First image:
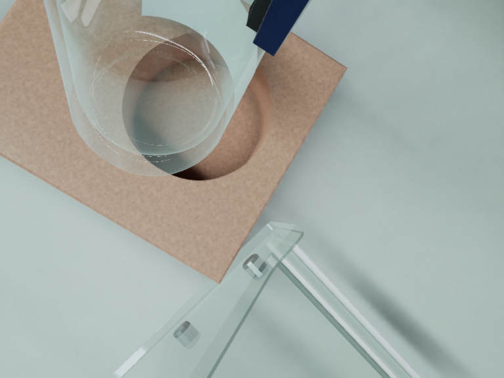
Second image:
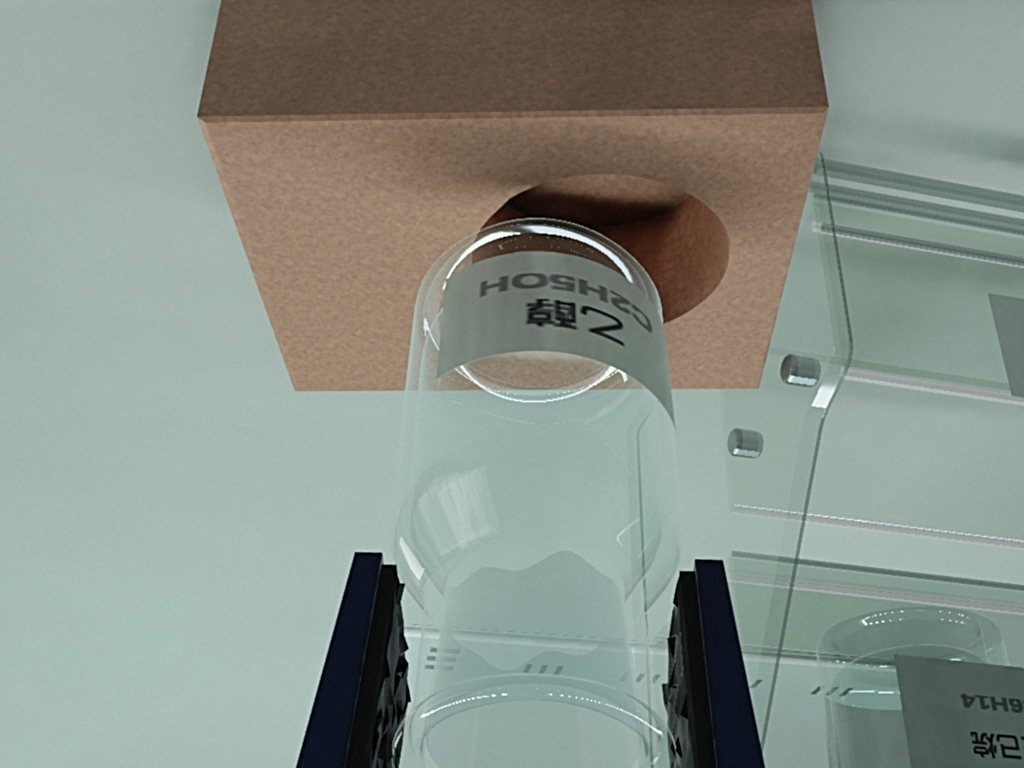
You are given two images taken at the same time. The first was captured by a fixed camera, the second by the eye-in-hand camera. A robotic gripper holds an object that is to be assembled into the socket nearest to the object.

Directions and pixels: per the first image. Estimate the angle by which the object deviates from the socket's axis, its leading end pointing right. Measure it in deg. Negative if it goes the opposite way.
-8
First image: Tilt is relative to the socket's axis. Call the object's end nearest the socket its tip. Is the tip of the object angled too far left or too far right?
Too far left
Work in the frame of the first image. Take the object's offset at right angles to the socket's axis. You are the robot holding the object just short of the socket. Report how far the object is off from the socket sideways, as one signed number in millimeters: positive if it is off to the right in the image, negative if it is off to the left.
-13.5 mm
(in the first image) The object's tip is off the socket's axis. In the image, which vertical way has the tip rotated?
Down
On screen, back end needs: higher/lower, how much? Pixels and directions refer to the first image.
Lower, 12°
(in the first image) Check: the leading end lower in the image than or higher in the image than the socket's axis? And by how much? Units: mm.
Lower, 1.3 mm
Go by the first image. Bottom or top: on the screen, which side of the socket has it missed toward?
bottom
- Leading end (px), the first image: (151, 105)
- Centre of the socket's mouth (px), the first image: (198, 106)
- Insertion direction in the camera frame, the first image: [-0.12, 0.05, 0.99]
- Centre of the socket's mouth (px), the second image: (598, 262)
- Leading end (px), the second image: (537, 315)
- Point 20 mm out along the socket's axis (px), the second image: (601, 358)
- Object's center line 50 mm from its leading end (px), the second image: (534, 531)
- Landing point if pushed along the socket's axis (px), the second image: (537, 290)
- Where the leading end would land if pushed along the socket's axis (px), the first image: (153, 109)
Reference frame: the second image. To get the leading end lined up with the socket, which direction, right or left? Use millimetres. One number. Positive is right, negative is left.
11.0
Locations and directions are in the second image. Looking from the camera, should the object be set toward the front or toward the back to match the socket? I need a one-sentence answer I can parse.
It should be set toward the front.
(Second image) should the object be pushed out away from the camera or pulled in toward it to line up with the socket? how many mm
pulled in toward the camera, 8.0 mm
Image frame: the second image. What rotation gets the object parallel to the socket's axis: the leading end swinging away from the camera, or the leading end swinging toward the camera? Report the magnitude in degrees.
Toward, 15°
